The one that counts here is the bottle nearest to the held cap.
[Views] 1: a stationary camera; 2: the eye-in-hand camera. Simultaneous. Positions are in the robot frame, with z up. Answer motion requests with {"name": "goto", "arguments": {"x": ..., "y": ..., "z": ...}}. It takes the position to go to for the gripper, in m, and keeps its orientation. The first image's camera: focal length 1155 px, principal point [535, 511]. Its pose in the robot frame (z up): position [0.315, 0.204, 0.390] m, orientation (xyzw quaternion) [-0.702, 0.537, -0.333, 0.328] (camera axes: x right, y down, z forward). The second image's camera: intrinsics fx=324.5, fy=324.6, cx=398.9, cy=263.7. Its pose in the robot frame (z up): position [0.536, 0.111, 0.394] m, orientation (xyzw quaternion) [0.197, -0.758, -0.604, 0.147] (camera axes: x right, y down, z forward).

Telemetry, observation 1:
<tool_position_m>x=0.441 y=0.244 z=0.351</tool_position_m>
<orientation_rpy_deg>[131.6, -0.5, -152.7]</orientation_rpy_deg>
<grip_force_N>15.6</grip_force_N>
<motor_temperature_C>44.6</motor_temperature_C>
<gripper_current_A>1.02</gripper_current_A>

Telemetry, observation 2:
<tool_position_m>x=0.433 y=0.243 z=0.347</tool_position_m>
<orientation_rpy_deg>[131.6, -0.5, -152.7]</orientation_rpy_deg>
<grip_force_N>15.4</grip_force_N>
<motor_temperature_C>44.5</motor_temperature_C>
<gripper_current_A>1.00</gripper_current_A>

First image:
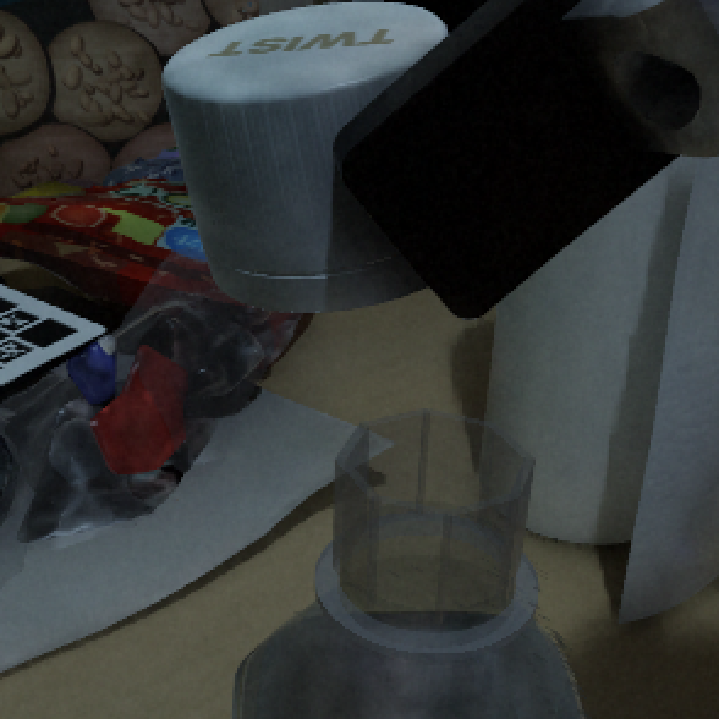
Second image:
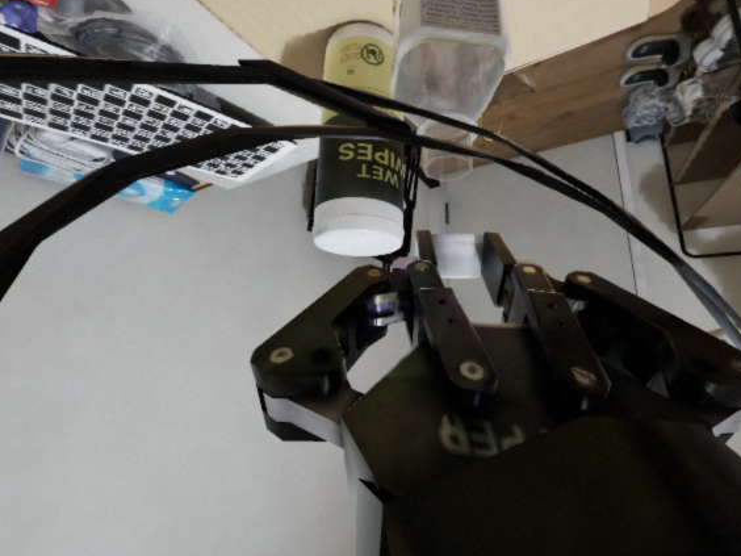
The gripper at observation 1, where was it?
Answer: x=0.441 y=0.244 z=0.351
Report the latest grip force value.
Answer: 15.4 N
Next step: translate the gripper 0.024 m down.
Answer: {"name": "goto", "arguments": {"x": 0.433, "y": 0.243, "z": 0.323}}
